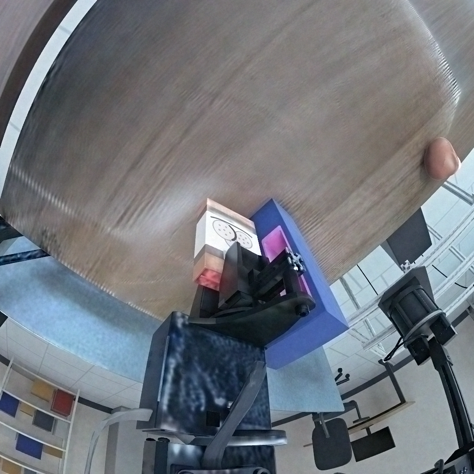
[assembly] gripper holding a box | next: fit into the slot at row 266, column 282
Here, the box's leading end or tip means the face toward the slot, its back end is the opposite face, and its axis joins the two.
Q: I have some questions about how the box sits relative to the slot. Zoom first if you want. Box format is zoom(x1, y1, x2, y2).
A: zoom(180, 190, 340, 350)
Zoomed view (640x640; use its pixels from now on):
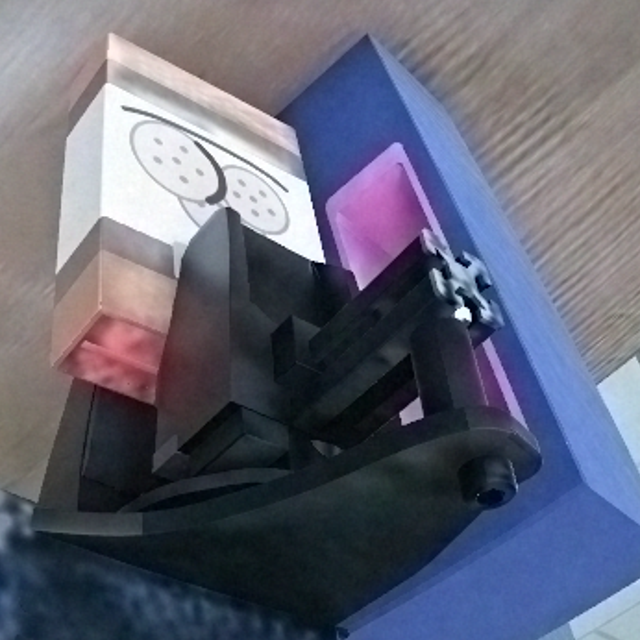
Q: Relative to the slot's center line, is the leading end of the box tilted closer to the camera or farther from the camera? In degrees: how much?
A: closer, 1.3°
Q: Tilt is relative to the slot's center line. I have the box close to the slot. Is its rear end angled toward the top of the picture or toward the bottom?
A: Bottom
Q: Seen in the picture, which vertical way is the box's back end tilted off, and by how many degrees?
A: Down, 11.0°
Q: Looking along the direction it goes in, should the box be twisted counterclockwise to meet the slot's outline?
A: Yes.
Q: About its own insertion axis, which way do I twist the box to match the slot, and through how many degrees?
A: Counterclockwise, through 5.0 degrees.
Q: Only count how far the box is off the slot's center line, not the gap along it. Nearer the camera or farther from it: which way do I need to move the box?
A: Nearer the camera.
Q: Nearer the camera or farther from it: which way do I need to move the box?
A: Nearer the camera.
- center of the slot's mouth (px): (411, 305)
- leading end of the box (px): (297, 270)
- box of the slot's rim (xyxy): [333, 158, 520, 502]
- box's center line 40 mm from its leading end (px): (114, 187)
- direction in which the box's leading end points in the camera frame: [0.82, 0.39, 0.42]
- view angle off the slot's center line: 50.6°
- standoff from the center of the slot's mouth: 15.2 mm
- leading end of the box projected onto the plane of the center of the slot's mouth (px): (348, 309)
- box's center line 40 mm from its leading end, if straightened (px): (140, 151)
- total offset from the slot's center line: 16.8 mm
